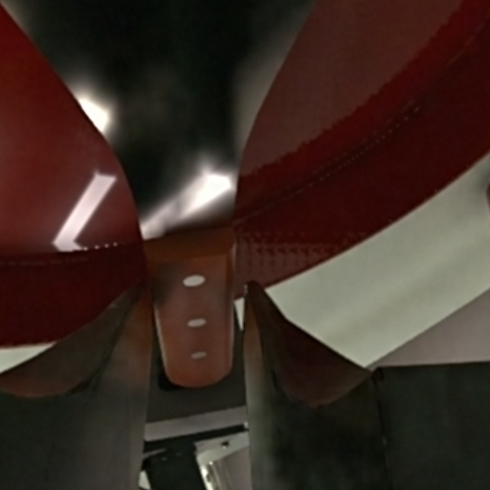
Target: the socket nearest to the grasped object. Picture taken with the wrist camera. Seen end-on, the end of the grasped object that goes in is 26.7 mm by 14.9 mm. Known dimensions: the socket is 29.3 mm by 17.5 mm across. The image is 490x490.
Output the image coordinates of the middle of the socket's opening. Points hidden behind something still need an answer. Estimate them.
[187, 368]
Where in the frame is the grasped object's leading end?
[198, 369]
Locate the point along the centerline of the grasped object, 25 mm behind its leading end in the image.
[197, 351]
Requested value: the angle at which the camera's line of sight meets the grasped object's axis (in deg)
17 deg
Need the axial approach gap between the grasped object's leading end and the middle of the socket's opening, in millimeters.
9 mm
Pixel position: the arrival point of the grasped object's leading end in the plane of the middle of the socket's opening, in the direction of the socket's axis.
[198, 375]
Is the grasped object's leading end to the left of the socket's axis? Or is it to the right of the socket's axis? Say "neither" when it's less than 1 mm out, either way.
right
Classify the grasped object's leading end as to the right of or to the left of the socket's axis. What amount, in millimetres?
right, 5 mm
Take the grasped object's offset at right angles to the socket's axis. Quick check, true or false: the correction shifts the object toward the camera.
False
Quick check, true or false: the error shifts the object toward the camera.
True
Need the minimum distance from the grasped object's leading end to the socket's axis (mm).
6 mm
